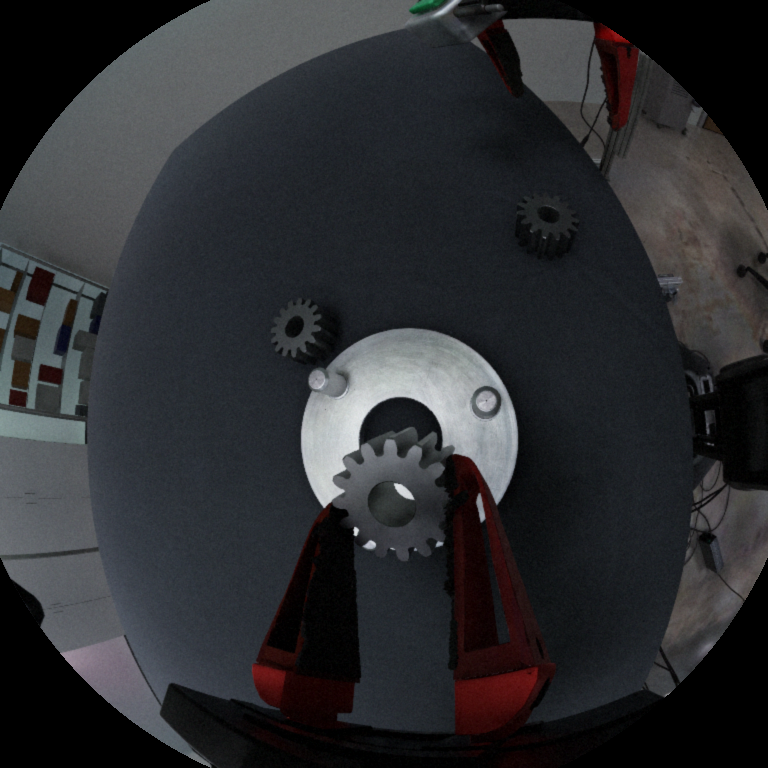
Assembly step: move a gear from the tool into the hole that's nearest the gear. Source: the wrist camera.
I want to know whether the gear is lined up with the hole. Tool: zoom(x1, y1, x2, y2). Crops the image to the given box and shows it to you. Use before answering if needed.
zoom(280, 350, 560, 630)
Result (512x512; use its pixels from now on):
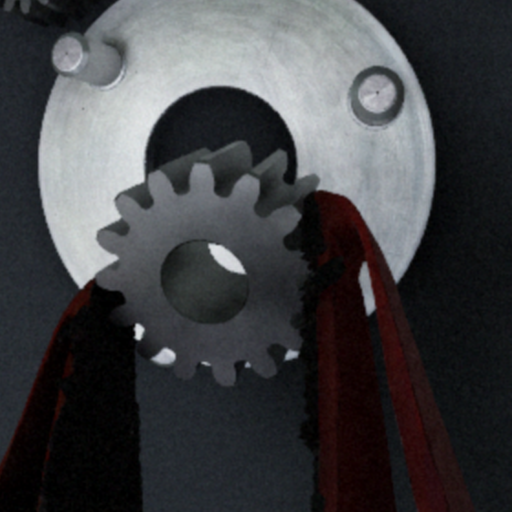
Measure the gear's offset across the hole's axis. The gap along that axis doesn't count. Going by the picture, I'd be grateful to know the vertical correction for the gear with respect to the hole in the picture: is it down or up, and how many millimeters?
Up, 14.4 mm
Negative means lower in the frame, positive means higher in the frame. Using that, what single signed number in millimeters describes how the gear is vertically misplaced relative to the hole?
-14.4 mm
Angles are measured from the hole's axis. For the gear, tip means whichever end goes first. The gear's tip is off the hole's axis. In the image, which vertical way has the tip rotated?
Up
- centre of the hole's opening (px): (217, 165)
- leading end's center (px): (242, 239)
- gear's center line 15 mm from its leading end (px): (221, 263)
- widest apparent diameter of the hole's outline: 157 px
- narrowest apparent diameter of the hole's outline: 151 px
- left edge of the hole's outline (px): (143, 164)
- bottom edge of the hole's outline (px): (217, 244)
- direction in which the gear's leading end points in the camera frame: [0.35, 0.02, 0.94]
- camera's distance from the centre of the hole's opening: 17.1 cm
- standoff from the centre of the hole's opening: 55.1 mm
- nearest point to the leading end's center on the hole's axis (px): (150, 171)
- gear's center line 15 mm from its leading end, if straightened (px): (223, 252)
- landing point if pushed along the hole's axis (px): (282, 211)
